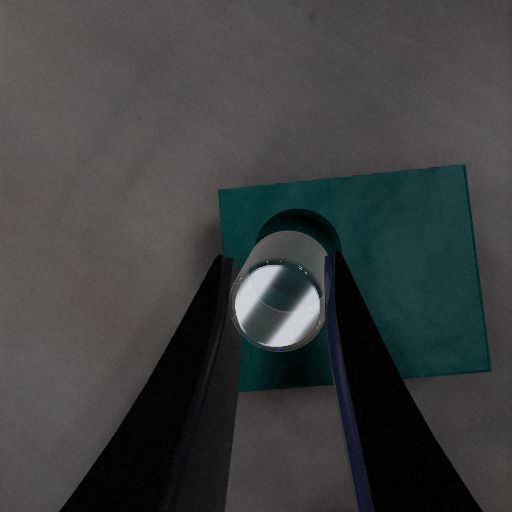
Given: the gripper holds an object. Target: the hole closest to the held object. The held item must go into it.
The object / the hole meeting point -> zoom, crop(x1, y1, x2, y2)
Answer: crop(200, 120, 460, 380)
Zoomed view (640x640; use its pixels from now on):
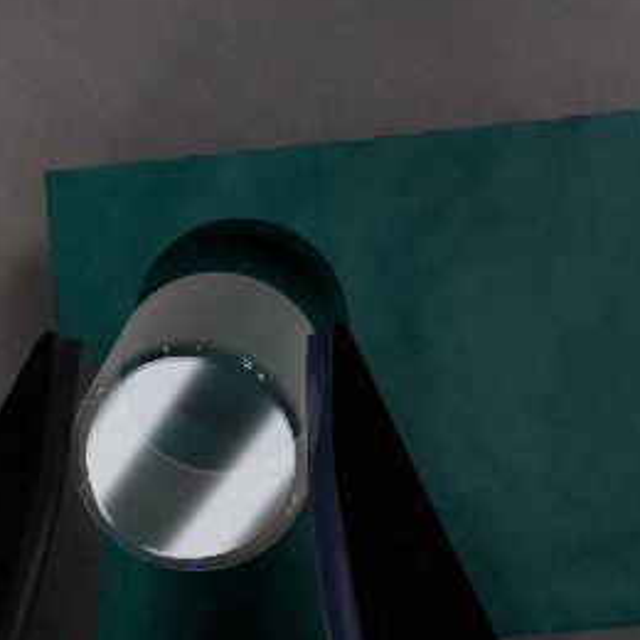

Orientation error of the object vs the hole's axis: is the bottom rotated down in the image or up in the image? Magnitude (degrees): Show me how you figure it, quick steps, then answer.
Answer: Bottom at (218, 376)
20 mm back along its center line: (196, 440)
If it were straight, that would be at (218, 364)
The difference has a component of 75.6 px down in the image
At about 12.18 px/mm, that's 75.6 / 12.18 = 6.2 mm
Its back end leans asin(6.2 / 20) = 18° that way, so its bottom points up in the image
=> 18 deg up

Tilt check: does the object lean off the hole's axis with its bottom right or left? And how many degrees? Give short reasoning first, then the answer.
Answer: Bottom at (218, 376)
20 mm back along its center line: (196, 440)
If it were straight, that would be at (218, 364)
The difference has a component of 22.7 px left
At about 12.19 px/mm, that's 22.7 / 12.19 = 1.9 mm
Its back end leans asin(1.9 / 20) = 5° that way, so its bottom points right
=> 5 deg right

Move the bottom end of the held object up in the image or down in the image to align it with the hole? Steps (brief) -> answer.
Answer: Bottom at (218, 376), hole at (240, 323)
Gap along the axis ≈ 6.4 mm
Pushed straight in, it lands at (218, 379)
Its miss has a component of 55.8 px down in the image
Scale that way ≈ 9.81 px/mm
Offset = 55.8 / 9.81 = 5.7 mm
=> up

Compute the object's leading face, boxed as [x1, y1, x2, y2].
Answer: [114, 272, 324, 476]

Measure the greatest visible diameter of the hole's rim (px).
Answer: 215

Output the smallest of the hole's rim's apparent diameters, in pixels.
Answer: 212

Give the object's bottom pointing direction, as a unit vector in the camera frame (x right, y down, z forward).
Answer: [0.15, -0.23, 0.96]

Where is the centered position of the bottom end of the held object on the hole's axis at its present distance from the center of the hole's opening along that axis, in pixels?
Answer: (241, 317)
